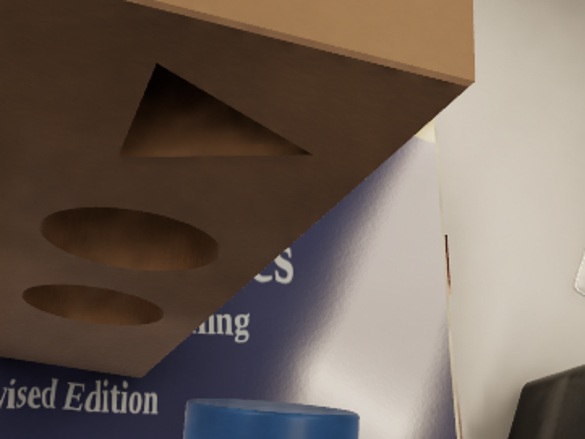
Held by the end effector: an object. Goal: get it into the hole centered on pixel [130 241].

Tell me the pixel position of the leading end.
[272, 406]
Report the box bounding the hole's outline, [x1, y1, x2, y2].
[39, 207, 220, 271]
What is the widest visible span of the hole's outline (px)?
183
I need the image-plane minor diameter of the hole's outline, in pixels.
58
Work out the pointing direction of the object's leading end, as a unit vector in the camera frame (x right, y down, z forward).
[0.07, -0.97, 0.25]
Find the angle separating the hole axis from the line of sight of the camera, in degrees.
71
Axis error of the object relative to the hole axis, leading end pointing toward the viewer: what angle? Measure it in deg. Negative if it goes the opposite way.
13
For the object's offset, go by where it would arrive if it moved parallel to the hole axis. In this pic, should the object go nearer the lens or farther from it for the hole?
Farther
